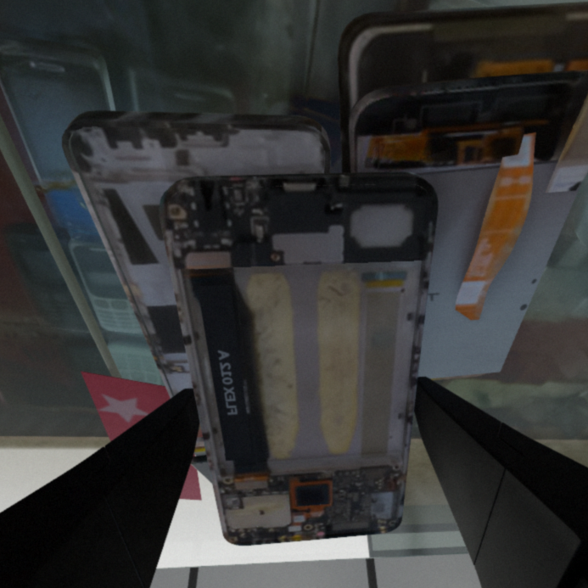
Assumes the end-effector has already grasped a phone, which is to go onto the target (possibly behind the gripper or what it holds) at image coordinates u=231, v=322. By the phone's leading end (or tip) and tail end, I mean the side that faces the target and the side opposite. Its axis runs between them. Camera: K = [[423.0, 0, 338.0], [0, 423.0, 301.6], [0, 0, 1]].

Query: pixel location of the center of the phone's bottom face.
(308, 391)

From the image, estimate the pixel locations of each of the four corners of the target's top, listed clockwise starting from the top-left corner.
(45, 116), (335, 125), (315, 416), (179, 422)

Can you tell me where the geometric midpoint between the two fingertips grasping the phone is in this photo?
(312, 390)

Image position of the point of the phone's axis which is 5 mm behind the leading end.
(308, 402)

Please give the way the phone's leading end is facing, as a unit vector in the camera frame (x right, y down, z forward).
[-0.10, -0.48, 0.87]

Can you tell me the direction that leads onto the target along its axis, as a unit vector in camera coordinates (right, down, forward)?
[-0.08, -0.74, 0.67]

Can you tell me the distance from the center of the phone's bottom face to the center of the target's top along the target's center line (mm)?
31.2

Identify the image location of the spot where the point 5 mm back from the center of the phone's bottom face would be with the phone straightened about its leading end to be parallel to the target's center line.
(308, 405)

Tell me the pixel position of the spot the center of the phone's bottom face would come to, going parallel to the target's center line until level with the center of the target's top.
(305, 318)

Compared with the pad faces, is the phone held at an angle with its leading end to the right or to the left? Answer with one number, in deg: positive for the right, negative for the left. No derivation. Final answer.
0

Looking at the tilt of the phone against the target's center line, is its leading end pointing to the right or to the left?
Right

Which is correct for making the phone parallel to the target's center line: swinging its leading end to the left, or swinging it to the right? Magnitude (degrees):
2 deg left

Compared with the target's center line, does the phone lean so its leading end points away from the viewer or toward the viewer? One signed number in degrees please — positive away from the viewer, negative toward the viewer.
19

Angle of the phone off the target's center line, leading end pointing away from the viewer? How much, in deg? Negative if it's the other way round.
19

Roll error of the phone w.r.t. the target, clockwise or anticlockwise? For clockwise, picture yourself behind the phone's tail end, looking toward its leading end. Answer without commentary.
Anticlockwise

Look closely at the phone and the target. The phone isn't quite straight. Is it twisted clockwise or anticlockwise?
anticlockwise
